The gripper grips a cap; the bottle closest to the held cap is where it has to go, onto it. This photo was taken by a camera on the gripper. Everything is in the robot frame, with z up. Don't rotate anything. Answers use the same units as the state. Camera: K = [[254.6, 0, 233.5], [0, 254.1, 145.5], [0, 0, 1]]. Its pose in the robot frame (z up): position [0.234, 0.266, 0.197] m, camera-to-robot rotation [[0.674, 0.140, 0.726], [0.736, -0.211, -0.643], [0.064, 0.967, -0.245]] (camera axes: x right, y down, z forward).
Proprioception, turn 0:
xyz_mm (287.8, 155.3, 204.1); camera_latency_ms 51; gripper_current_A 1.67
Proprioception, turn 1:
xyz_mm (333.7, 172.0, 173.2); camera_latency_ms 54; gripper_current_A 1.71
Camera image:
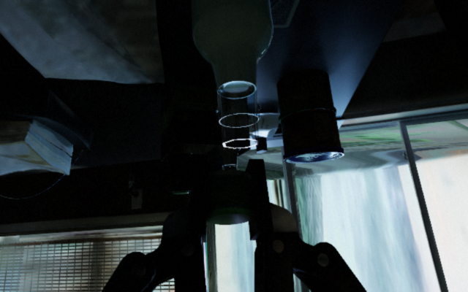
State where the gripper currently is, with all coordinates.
(333.7, 172.0, 173.2)
